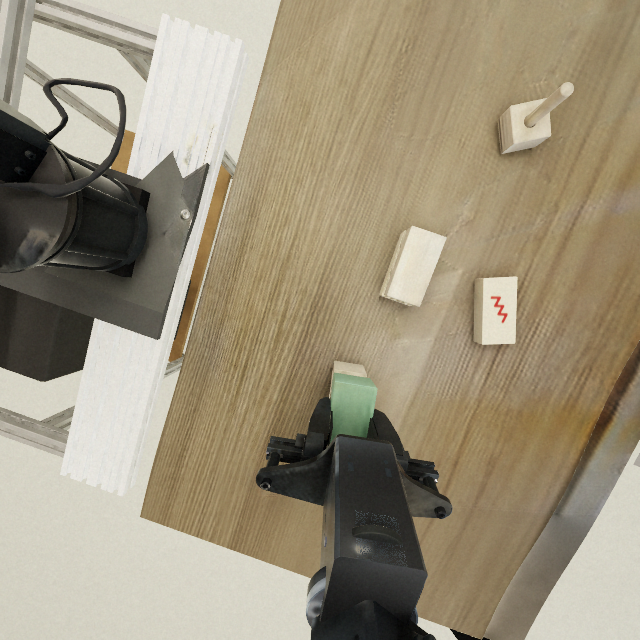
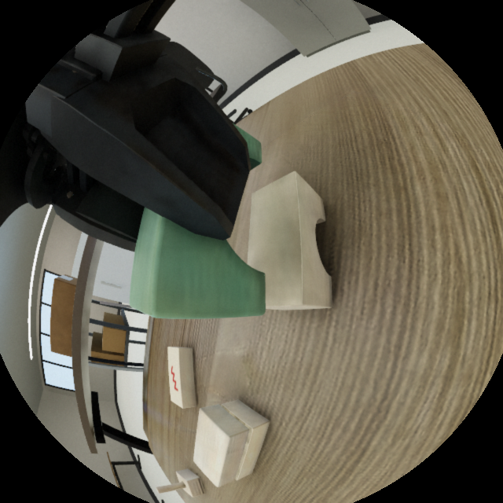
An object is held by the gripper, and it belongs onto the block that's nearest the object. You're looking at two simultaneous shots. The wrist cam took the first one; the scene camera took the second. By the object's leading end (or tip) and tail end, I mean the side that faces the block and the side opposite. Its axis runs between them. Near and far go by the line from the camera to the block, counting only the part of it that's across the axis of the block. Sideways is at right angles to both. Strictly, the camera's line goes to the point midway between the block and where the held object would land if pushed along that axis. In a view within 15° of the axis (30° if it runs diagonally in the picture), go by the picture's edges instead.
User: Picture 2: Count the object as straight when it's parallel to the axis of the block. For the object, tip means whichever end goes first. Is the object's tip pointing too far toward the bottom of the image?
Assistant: No
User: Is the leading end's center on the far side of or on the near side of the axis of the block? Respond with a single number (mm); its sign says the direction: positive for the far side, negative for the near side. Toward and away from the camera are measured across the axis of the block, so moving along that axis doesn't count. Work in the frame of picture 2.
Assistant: -3
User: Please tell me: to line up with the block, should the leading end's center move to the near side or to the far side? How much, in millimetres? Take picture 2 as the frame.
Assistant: 3 mm to the far side
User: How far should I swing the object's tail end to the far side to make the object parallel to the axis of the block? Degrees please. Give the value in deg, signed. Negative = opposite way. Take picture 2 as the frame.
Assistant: +2
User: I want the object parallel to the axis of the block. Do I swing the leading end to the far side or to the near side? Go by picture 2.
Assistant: Near side
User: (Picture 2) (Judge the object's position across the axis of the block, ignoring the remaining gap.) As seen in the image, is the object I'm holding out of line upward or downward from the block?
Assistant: downward
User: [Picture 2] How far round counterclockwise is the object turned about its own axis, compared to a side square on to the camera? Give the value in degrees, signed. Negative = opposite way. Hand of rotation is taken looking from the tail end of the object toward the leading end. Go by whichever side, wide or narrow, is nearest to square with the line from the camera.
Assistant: +30
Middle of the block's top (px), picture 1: (345, 404)
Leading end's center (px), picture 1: (346, 411)
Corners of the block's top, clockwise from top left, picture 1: (333, 368), (367, 374), (356, 439), (323, 433)
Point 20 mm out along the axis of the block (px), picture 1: (346, 415)
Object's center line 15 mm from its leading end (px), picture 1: (347, 419)
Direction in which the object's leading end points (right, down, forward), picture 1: [0.03, -0.04, 1.00]
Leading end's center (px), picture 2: (233, 224)
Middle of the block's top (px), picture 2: (271, 235)
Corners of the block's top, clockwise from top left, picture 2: (251, 192), (295, 169), (302, 306), (243, 307)
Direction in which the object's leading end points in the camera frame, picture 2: [0.72, 0.20, 0.67]
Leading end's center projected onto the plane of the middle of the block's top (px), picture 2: (272, 243)
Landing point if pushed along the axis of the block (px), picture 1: (345, 399)
